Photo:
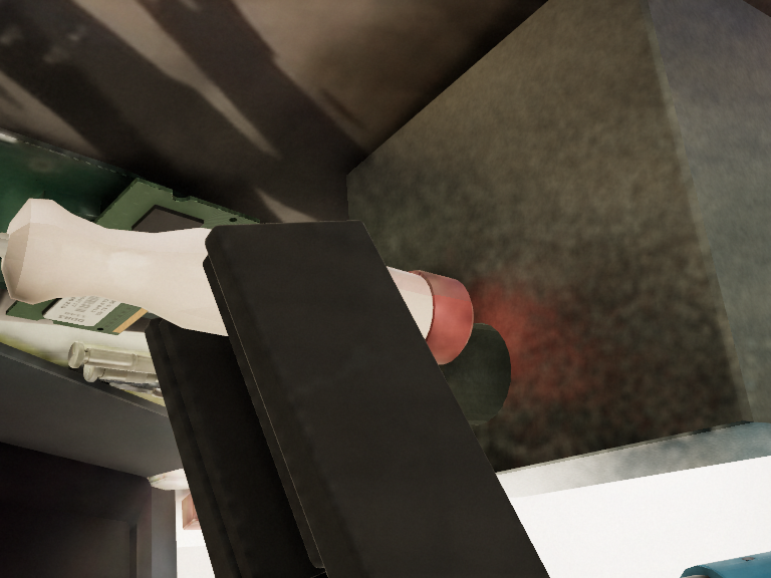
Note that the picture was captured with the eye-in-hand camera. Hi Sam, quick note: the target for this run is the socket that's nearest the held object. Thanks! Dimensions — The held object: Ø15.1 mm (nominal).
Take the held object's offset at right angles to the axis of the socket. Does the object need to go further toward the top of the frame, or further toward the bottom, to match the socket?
Further toward the bottom
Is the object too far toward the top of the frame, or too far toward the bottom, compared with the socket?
Too far toward the top
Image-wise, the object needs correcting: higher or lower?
Lower
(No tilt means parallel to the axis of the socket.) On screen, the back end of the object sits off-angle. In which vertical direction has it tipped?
Up
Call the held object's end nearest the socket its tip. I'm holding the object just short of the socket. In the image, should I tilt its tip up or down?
Up
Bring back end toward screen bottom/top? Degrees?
Toward screen bottom, 1.5°
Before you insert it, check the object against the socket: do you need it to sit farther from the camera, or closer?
Closer
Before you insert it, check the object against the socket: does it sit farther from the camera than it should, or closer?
Farther
